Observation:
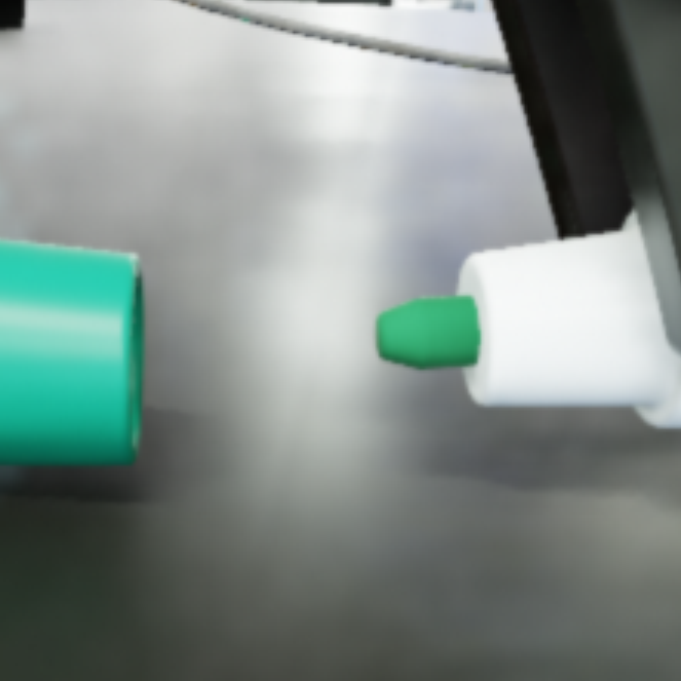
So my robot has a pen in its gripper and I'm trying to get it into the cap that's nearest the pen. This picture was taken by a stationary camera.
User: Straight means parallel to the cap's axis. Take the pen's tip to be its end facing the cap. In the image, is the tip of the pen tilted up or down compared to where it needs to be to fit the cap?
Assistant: down
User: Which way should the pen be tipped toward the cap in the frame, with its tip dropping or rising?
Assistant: rising
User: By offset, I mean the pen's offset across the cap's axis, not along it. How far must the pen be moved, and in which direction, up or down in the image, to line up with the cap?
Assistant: 2.2 mm down
